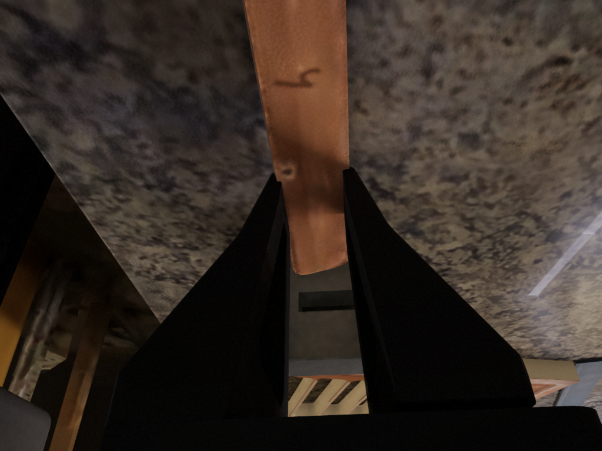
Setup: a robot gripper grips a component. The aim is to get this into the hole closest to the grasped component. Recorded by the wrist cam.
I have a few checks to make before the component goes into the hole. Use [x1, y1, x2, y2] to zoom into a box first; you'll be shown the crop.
[210, 120, 480, 390]
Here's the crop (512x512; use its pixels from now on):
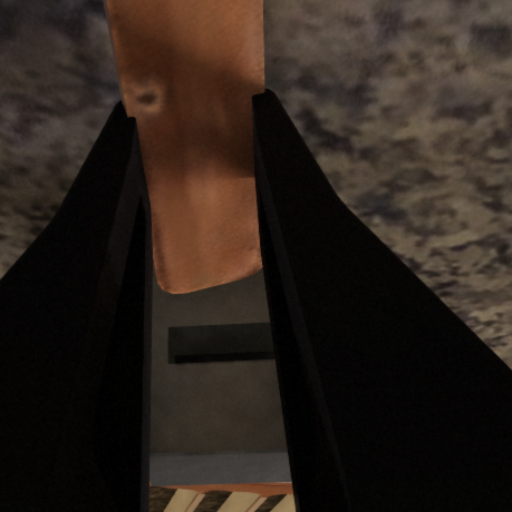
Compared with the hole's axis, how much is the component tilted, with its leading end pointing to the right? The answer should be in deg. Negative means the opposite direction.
-1
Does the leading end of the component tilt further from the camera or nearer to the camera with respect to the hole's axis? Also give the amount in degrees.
7° nearer
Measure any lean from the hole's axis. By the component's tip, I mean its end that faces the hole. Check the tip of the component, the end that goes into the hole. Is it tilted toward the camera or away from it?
Toward the camera
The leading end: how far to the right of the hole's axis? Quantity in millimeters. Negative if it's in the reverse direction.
0
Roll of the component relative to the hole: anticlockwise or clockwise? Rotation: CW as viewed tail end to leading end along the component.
Anticlockwise
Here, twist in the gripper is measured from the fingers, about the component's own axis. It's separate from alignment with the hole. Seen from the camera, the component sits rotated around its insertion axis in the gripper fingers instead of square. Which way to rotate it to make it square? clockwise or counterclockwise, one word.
clockwise
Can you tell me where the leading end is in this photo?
(210, 273)
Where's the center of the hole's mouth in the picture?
(221, 342)
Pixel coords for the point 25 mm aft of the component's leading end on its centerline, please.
(201, 181)
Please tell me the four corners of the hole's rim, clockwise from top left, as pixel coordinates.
(167, 327), (274, 321), (277, 359), (167, 364)
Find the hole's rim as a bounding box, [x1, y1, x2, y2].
[167, 321, 277, 364]
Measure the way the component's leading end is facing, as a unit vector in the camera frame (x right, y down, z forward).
[0.10, 0.67, 0.73]
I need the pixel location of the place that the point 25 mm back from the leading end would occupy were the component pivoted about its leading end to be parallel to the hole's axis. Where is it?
(200, 196)
